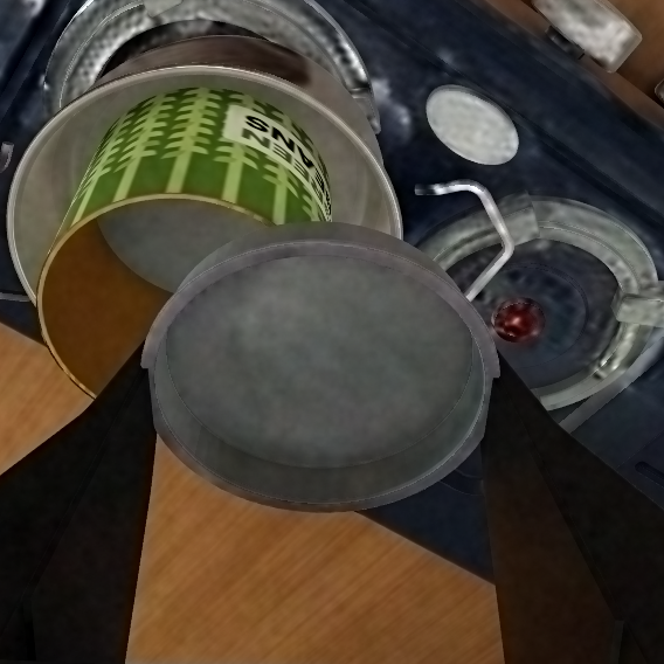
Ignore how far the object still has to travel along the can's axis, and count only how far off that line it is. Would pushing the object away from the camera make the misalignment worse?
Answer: No

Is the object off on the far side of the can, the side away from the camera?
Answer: No

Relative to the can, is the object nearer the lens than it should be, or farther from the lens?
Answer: Nearer

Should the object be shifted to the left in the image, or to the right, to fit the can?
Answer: It should be shifted to the left.

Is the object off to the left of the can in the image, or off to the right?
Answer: It's off to the right.

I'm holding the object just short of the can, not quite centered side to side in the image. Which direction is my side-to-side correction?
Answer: Leftward.
